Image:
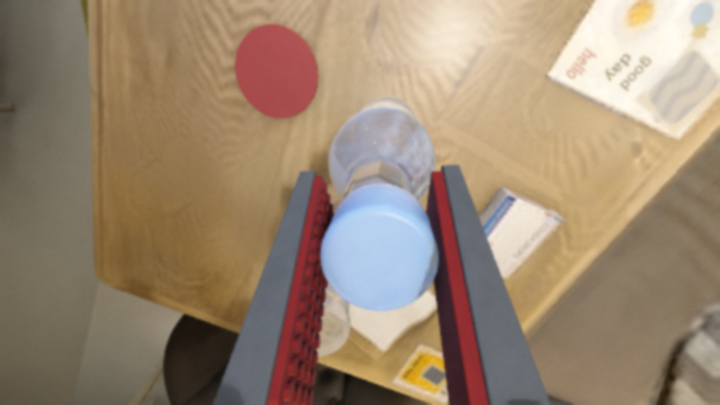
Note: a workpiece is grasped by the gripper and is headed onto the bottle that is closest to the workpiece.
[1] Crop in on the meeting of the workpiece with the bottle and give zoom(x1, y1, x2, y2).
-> zoom(280, 150, 450, 320)
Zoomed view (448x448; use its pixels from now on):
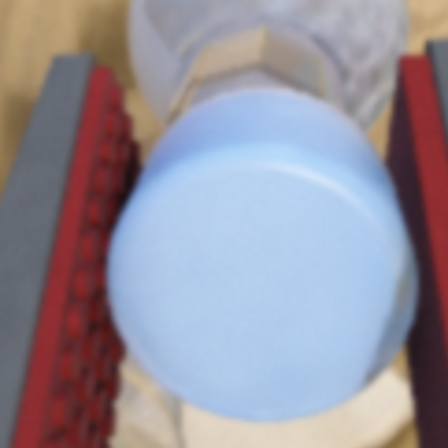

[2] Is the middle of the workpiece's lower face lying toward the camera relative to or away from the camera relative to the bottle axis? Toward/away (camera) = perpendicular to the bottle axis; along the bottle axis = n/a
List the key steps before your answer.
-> Leading end at (264, 208), bottle at (250, 150)
Gap along the axis ≈ 13.3 mm
Pushed straight on, it lands at (268, 164)
Its miss has a component of 12.1 px away from the camera
Scale that way ≈ 6.34 px/mm
Offset = 12.1 / 6.34 = 1.9 mm
So: Away

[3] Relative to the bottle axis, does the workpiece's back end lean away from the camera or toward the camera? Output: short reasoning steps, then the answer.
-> If it were straight, the workpiece would be seen about 29° from end-on
It's seen about 23° from end-on
Its back end leans 29 - 23 = 6° toward the camera, so its leading end points away from the camera
So: Toward

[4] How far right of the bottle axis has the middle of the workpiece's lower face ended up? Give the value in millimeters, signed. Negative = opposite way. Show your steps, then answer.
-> Leading end at (264, 208), bottle at (250, 150)
Gap along the axis ≈ 13.3 mm
Pushed straight on, it lands at (268, 164)
Its miss has a component of 18.6 px right
Scale that way ≈ 7.0 px/mm
Offset = 18.6 / 7.0 = 2.7 mm
So: 2.7

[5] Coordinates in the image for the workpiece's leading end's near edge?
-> (277, 86)

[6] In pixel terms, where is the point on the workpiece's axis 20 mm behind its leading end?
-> (258, 285)
